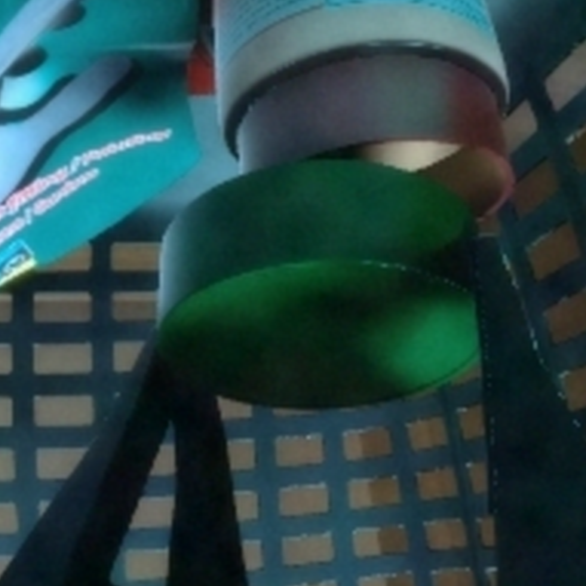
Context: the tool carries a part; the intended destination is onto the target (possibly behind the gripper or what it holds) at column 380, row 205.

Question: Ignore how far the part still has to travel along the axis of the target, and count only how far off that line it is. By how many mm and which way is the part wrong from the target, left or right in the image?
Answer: 13.9 mm left
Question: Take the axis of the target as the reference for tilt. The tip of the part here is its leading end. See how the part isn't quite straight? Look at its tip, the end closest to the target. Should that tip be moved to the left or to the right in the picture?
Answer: Left
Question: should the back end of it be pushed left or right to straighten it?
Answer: right
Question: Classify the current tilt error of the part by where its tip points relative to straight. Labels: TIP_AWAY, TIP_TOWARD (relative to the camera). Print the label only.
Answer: TIP_AWAY
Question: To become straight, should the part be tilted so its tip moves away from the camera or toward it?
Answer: It should be tilted so its tip moves toward the camera.
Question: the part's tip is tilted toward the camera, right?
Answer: no
